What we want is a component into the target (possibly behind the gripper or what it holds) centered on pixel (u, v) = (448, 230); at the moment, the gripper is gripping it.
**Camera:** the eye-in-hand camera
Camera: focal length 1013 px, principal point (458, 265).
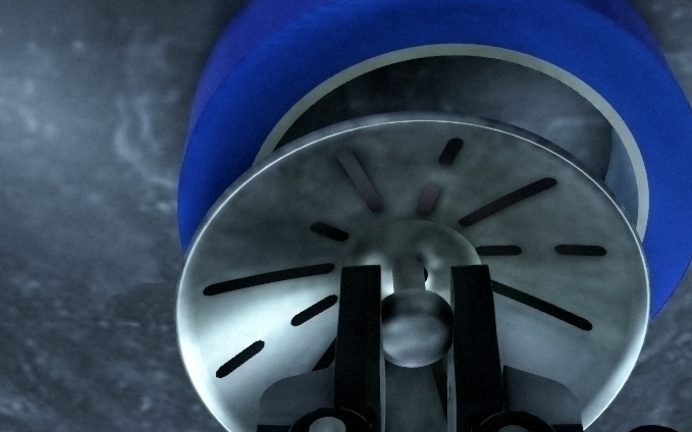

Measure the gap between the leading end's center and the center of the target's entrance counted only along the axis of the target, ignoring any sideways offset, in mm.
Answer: 8.9 mm
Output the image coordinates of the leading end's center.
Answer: (413, 274)
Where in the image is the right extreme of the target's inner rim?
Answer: (639, 207)
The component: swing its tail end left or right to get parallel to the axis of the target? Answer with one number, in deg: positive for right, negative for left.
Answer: 0
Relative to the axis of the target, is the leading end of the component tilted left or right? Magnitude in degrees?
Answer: 0°
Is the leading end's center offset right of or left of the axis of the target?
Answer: Left
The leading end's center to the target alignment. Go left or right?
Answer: Right
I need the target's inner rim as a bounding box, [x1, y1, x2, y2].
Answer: [252, 54, 638, 370]
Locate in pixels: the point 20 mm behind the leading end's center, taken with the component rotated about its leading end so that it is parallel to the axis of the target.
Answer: (419, 344)
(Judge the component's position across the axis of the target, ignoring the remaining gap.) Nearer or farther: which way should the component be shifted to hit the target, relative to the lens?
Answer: Nearer
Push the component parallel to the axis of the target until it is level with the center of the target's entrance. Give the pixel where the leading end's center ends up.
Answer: (410, 246)
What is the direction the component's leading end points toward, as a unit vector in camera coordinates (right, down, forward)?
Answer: [-0.09, -0.56, 0.82]
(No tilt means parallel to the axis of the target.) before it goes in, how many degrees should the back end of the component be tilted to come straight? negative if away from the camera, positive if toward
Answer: -4°
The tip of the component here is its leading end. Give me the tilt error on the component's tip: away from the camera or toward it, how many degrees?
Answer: Away from the camera, 4°
